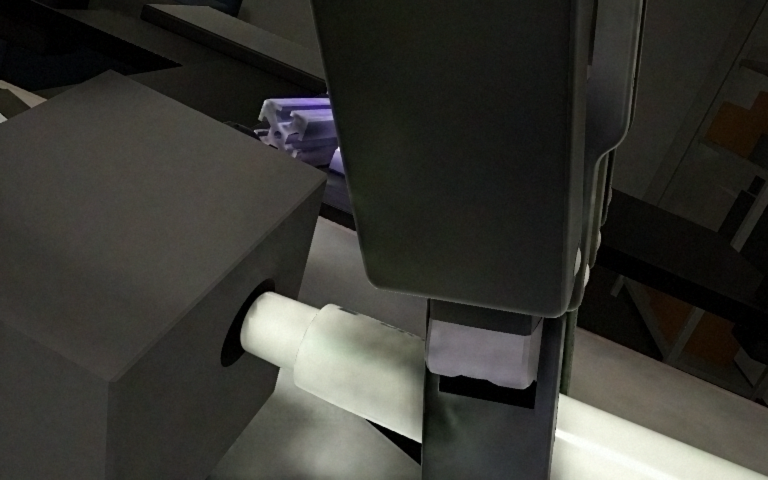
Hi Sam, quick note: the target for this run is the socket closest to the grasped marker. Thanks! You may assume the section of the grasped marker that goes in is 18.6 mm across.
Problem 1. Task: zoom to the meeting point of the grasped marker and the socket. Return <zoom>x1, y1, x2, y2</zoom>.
<zoom>170, 150, 500, 480</zoom>
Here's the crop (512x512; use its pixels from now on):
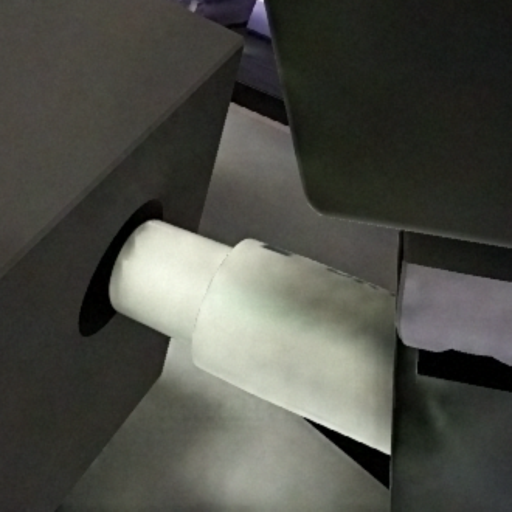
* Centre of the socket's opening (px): (122, 267)
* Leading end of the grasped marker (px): (132, 263)
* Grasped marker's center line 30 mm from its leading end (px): (336, 348)
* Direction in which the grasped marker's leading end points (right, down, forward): [-0.90, -0.33, 0.28]
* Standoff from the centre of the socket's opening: 1.3 mm
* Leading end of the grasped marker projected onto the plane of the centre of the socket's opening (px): (124, 259)

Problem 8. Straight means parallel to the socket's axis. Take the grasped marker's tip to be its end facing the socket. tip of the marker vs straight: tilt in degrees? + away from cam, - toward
+7°

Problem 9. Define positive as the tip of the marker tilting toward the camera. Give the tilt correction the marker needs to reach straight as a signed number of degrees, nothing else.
7

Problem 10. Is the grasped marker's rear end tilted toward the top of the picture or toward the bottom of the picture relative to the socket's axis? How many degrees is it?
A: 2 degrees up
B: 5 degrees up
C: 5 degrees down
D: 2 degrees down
B

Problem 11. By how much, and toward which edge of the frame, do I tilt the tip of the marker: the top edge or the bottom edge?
5° toward the top edge
